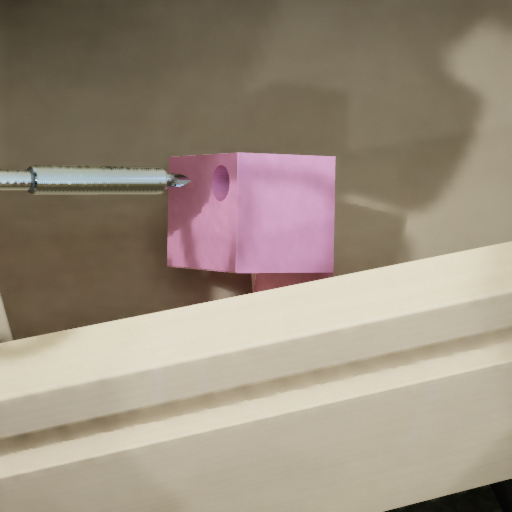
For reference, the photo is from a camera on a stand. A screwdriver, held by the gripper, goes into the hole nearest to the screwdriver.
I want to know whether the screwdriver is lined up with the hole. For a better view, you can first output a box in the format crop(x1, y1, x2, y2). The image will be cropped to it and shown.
crop(130, 130, 290, 290)
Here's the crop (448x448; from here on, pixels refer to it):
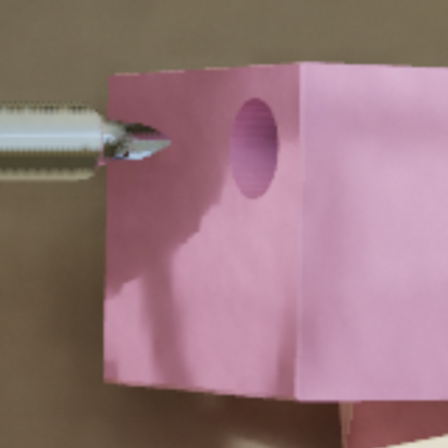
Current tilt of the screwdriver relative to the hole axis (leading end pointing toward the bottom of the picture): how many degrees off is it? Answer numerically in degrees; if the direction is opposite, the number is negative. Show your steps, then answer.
Leading end at (169, 140)
10 mm back along its center line: (95, 140)
If it were straight, that would be at (95, 138)
The difference has a component of 2.1 px toward the bottom of the picture
At about 8.32 px/mm, that's 2.1 / 8.32 = 0.3 mm
Its rear end leans asin(0.3 / 10) = 2° that way, so its leading end points toward the top of the picture
Answer: -2
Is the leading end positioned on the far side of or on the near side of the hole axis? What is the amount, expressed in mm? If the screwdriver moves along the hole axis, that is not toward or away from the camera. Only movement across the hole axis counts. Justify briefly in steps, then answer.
Leading end at (169, 140), hole at (254, 148)
Gap along the axis ≈ 13.3 mm
Pushed straight in, it lands at (265, 143)
Its miss has a component of 11.4 px to the near side
Scale that way ≈ 3.88 px/mm
Offset = 11.4 / 3.88 = 2.9 mm
Answer: 2.9 mm to the near side
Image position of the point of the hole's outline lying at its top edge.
(255, 97)
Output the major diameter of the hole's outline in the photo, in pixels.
102
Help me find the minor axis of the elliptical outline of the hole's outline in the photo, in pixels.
49
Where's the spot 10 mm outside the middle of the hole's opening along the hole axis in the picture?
(182, 146)
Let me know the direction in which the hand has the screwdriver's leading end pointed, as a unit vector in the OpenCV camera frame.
[0.86, -0.03, 0.51]
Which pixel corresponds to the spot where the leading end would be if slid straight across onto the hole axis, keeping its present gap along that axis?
(158, 146)
